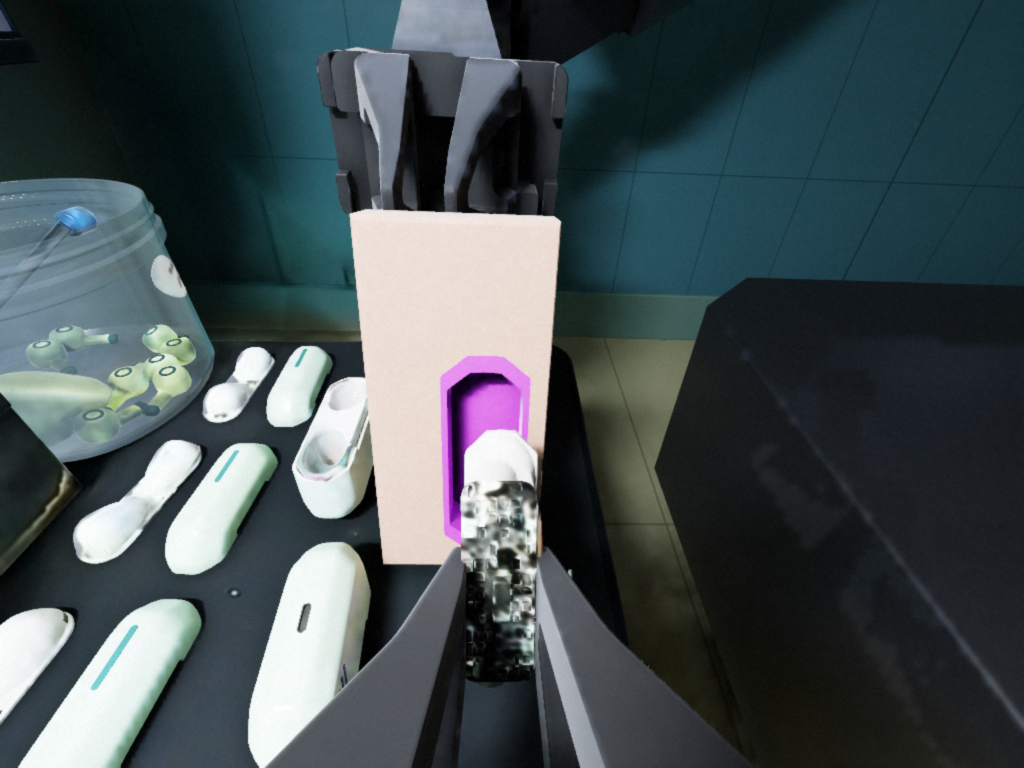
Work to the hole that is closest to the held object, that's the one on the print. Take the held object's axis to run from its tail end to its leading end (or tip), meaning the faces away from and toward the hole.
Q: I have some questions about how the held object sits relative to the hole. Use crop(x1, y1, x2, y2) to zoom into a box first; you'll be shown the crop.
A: crop(280, 260, 770, 750)
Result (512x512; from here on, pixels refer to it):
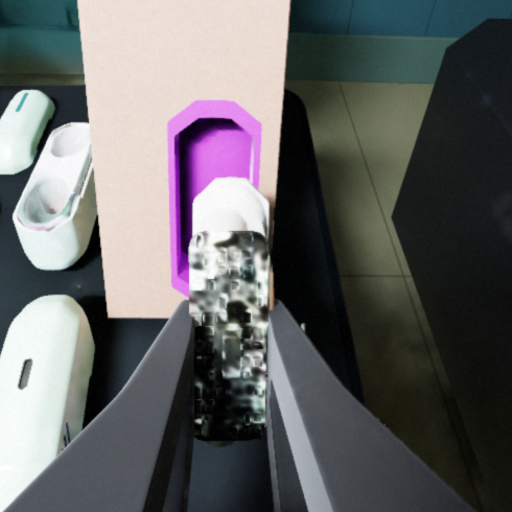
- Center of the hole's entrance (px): (213, 211)
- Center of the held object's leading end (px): (230, 291)
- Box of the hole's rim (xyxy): [174, 117, 254, 291]
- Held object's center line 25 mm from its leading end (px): (231, 353)
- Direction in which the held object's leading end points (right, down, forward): [-0.04, -0.14, 0.99]
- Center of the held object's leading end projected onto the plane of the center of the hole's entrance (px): (229, 213)
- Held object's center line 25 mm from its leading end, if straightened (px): (230, 383)
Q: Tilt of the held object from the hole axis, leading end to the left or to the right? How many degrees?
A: 0°
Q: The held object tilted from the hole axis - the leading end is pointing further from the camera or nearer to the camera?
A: Further
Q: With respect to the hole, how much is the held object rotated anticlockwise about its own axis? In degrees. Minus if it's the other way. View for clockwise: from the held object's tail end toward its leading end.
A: 1
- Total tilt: 16°
